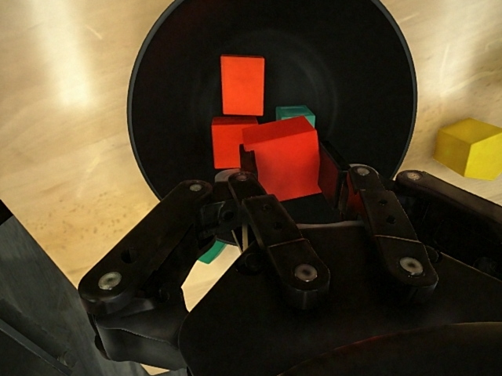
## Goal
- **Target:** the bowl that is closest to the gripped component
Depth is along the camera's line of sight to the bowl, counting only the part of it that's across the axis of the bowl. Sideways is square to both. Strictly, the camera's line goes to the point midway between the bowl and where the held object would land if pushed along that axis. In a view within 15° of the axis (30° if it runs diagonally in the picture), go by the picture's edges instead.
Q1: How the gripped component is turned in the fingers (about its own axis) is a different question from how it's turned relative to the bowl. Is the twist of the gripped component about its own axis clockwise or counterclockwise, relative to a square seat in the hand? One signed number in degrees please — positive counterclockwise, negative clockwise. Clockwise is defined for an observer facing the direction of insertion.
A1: 12

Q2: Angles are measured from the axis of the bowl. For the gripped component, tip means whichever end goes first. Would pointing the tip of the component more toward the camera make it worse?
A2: Yes

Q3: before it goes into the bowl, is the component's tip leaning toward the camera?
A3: yes

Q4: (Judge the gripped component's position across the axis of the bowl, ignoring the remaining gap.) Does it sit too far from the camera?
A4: Yes.

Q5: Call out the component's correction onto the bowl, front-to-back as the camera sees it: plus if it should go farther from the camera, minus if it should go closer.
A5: -8.9 mm

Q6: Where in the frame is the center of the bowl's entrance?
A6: (274, 135)

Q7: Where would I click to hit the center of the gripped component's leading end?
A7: (277, 150)

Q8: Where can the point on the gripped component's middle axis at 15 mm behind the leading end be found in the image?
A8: (282, 160)

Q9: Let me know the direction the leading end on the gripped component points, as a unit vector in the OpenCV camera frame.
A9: [-0.07, -0.49, 0.87]

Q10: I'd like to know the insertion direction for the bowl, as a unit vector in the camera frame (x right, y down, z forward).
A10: [-0.05, -0.45, 0.89]

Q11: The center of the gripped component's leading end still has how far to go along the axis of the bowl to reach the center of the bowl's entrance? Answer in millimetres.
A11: 1.3 mm

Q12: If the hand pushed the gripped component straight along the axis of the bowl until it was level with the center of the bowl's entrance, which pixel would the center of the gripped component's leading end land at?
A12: (277, 149)
